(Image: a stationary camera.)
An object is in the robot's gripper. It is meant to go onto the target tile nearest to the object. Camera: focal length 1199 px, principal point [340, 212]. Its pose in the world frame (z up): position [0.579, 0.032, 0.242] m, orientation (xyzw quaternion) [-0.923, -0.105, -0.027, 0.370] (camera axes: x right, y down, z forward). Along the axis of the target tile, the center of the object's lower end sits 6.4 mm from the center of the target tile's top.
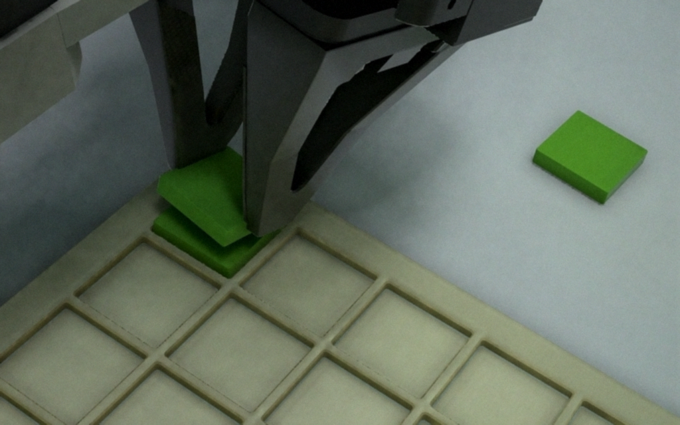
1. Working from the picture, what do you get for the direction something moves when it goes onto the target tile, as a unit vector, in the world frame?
[0.00, 0.00, -1.00]
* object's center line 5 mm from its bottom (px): [227, 187]
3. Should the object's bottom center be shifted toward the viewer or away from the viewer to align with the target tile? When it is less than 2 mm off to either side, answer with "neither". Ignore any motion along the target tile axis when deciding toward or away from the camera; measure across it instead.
neither
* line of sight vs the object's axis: 51.4 degrees
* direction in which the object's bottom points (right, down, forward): [-0.26, 0.75, 0.61]
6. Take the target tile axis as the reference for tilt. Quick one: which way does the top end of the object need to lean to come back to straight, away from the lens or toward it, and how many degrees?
Toward the lens, 7.7°
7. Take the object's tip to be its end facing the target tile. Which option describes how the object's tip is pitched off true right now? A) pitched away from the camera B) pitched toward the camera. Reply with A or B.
B
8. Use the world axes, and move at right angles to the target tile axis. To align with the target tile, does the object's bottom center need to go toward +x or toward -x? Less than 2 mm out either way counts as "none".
none
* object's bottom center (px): [223, 202]
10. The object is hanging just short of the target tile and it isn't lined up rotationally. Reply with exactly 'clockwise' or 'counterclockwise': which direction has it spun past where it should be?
clockwise
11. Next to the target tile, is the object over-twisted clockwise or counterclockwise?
clockwise
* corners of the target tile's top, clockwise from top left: [151, 220], [212, 168], [287, 213], [229, 269]
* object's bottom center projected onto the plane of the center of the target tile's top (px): [222, 219]
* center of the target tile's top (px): [220, 217]
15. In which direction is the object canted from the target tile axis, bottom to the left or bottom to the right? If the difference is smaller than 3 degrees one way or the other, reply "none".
left
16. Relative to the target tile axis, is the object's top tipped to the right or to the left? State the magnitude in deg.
right, 7.7 degrees
